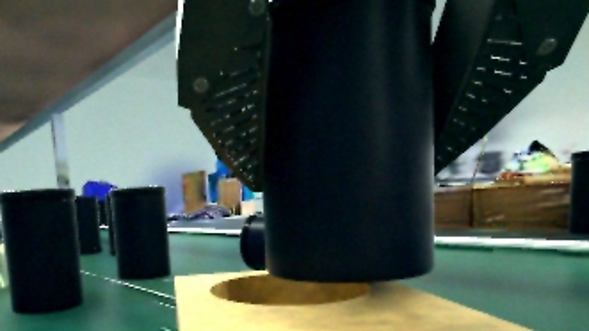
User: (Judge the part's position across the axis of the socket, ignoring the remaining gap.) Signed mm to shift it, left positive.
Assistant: 23 mm
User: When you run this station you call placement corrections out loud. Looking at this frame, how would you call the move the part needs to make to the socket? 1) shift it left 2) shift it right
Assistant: 1
